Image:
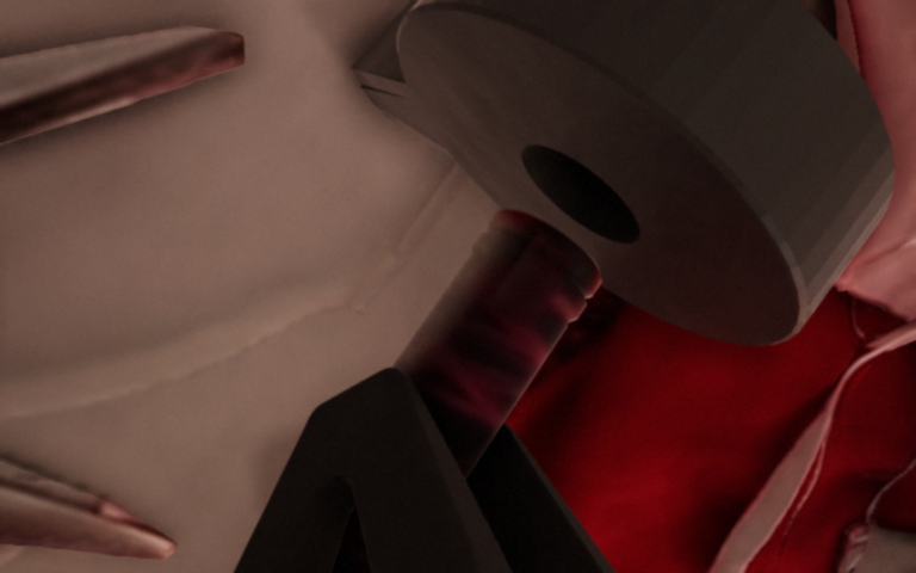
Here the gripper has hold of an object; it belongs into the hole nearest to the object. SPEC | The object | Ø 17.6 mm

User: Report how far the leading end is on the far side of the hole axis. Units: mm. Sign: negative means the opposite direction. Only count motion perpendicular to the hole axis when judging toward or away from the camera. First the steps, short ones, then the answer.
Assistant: Leading end at (551, 242), hole at (579, 195)
Gap along the axis ≈ 8.2 mm
Pushed straight in, it lands at (587, 198)
Its miss has a component of 2.8 px towards the camera
Scale that way ≈ 2.37 px/mm
Offset = 2.8 / 2.37 = 1.2 mm
Answer: -1.2

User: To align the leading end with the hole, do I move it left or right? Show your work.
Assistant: Leading end at (551, 242), hole at (579, 195)
Gap along the axis ≈ 8.2 mm
Pushed straight in, it lands at (587, 198)
Its miss has a component of 7.9 px right
Scale that way ≈ 7.07 px/mm
Offset = 7.9 / 7.07 = 1.1 mm
Answer: left

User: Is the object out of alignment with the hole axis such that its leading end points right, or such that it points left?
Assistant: left
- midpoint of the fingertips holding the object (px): (414, 415)
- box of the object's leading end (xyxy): [499, 203, 605, 279]
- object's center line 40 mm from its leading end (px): (385, 486)
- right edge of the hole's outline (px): (636, 241)
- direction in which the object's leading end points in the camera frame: [0.57, -0.81, 0.14]
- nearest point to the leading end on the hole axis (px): (543, 239)
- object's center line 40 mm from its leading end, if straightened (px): (365, 472)
